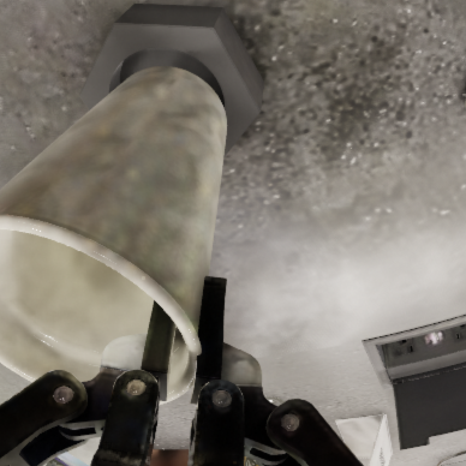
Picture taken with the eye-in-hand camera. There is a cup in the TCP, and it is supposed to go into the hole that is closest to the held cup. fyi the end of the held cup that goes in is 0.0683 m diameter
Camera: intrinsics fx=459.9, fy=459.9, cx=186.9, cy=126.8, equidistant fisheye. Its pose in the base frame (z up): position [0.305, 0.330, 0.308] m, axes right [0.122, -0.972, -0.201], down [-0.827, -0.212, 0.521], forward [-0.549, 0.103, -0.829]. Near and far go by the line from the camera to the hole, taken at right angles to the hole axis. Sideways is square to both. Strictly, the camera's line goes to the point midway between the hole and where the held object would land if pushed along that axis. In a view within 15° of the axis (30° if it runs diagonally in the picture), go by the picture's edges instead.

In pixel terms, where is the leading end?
(169, 119)

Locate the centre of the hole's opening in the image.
(165, 103)

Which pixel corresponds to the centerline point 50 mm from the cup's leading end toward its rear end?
(143, 168)

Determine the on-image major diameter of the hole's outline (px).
119 px

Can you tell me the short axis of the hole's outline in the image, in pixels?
100 px

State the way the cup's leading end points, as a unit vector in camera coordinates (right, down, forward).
[0.21, -0.46, 0.86]

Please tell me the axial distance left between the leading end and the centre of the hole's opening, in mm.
26.8 mm

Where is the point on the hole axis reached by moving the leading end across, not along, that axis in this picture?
(153, 125)

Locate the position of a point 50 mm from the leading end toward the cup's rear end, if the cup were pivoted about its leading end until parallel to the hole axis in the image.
(144, 174)

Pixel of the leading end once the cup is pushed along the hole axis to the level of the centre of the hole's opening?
(179, 97)

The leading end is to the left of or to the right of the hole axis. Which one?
Right

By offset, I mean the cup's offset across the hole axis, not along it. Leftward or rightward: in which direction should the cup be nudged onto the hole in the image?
Leftward

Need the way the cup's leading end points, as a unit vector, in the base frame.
[-0.07, -0.01, -1.00]

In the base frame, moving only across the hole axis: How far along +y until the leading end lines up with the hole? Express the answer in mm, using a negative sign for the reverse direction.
8.3

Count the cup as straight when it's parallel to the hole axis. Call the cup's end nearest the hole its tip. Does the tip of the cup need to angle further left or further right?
Further left

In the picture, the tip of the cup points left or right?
right

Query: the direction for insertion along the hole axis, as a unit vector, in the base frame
[0.00, 0.00, -1.00]

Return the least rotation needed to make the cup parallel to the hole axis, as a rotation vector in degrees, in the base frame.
[1, -4, 0]

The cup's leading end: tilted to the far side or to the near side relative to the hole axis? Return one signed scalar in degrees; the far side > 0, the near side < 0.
3.5

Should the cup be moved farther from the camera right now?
Yes

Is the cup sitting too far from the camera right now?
No
